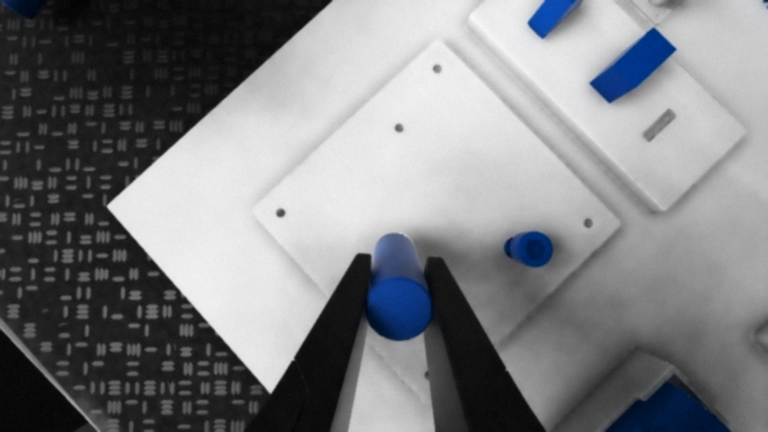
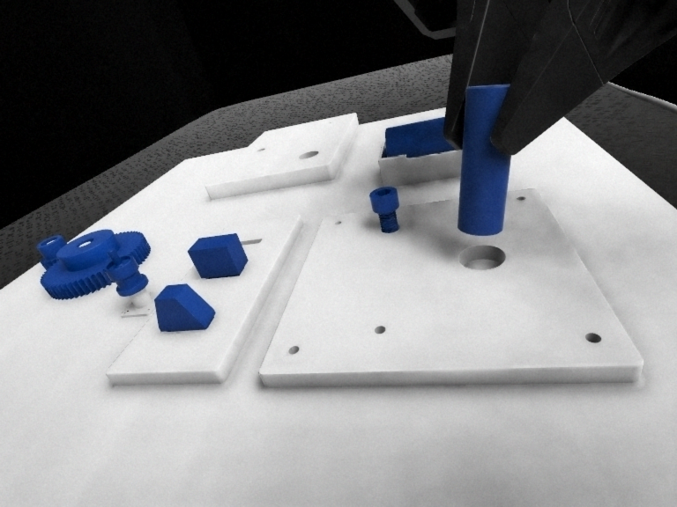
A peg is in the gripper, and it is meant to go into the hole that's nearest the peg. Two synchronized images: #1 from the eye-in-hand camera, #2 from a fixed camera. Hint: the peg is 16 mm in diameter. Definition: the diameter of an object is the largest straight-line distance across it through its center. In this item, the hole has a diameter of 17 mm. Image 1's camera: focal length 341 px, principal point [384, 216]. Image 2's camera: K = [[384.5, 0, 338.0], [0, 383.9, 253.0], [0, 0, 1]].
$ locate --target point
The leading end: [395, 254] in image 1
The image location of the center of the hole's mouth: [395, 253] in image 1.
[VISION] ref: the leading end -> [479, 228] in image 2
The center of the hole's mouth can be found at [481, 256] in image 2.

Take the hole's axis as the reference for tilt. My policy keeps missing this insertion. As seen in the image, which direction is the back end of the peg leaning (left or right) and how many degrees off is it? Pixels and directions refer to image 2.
Right, 7 degrees
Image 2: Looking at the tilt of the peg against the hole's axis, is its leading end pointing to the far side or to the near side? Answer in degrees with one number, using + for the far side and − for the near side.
-10
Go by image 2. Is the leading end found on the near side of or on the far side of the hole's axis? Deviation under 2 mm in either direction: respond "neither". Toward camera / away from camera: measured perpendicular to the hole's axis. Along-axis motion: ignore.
neither
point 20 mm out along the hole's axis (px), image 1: [396, 256]
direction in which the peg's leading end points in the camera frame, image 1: [0.01, -0.16, 0.99]
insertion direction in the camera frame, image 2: [0.23, 0.83, 0.51]
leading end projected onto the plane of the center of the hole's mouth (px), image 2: [481, 257]
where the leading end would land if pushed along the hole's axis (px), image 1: [394, 252]
